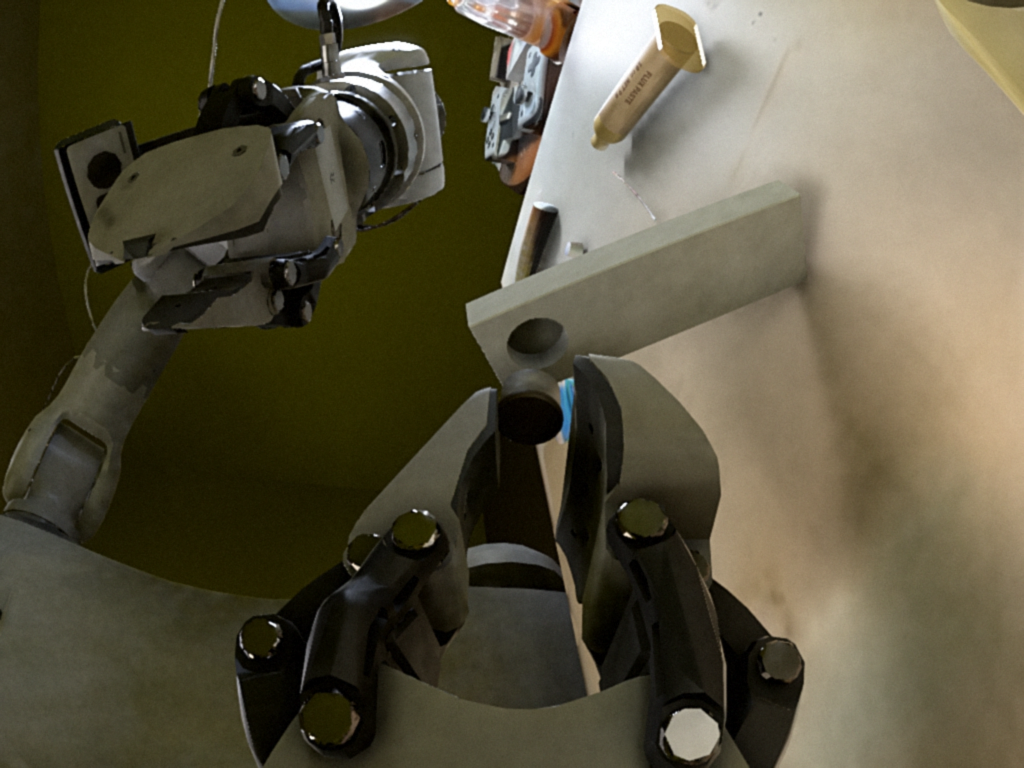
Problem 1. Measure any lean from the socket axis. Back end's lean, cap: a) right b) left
b
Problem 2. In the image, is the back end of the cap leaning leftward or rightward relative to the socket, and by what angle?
Leftward, 11°
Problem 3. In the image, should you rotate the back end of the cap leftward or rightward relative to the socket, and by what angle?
Rightward, 11°
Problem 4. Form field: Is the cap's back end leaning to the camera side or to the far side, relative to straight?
The back end leans 4° to the camera side.
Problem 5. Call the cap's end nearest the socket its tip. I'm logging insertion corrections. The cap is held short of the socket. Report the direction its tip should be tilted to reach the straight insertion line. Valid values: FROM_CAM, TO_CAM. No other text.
TO_CAM
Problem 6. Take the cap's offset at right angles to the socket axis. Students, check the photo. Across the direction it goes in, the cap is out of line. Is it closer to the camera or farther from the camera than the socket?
Farther
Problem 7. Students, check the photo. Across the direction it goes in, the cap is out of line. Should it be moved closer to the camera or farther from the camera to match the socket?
Closer
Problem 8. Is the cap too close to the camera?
No.
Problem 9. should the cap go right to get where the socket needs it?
yes
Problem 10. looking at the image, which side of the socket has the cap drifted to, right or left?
left
